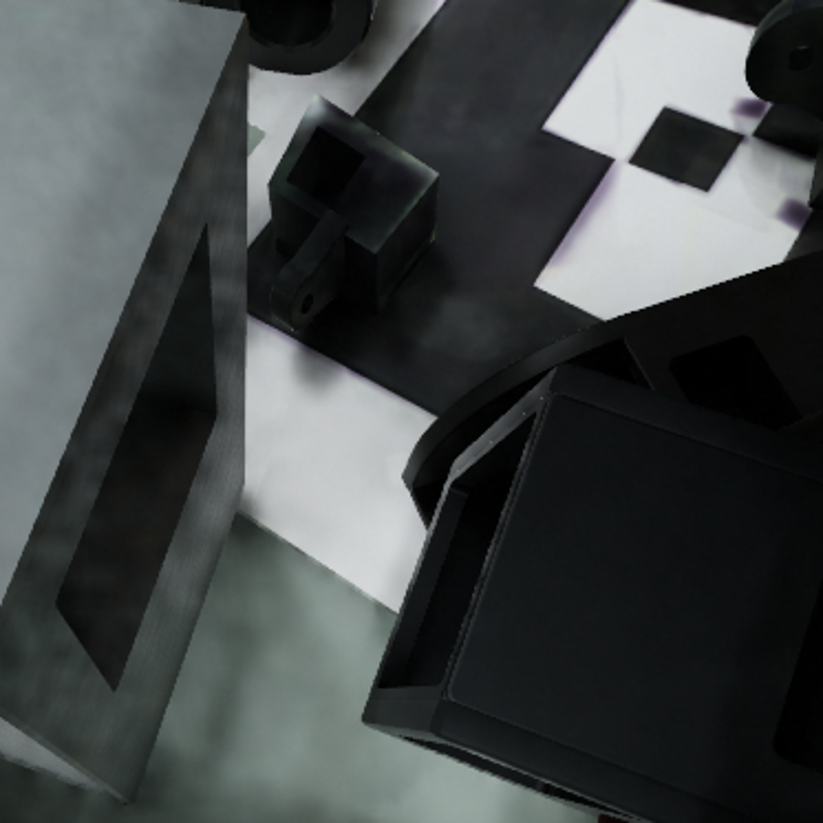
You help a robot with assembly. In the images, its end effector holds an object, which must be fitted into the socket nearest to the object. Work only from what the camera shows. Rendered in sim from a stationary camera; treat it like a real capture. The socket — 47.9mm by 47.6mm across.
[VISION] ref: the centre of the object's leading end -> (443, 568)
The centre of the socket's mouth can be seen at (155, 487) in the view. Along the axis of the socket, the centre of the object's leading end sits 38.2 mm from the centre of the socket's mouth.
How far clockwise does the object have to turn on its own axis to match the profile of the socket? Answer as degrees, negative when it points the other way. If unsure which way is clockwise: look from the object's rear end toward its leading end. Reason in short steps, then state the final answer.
Across its leading end, its midline runs from (386, 727) to (498, 415)
Matched to the socket, that would run from (392, 726) to (490, 424)
So it's rolled about 9° counterclockwise
=> 9
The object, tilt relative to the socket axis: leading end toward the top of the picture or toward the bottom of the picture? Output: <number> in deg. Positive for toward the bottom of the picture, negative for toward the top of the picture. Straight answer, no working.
-4
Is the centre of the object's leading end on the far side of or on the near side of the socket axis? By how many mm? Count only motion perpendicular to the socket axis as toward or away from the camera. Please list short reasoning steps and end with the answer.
Leading end at (443, 568), socket at (155, 487)
Gap along the axis ≈ 38.2 mm
Pushed straight in, it lands at (172, 489)
Its miss has a component of 17.4 px to the far side
Scale that way ≈ 1.45 px/mm
Offset = 17.4 / 1.45 = 12.0 mm
=> 12.0 mm to the far side
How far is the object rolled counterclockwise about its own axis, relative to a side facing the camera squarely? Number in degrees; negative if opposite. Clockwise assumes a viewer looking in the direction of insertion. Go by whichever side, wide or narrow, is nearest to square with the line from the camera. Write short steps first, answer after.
Across its leading end, its midline runs from (386, 727) to (498, 415)
Square to the camera, that would run from (380, 722) to (509, 408)
So it's rolled about 12° clockwise
=> -12
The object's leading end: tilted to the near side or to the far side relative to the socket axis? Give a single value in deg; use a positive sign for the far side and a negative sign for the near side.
-5
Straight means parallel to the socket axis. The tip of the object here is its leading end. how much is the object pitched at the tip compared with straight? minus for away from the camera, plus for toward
+5°
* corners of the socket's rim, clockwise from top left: (207, 218), (217, 415), (114, 694), (54, 603)
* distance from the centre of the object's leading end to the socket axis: 12.0 mm
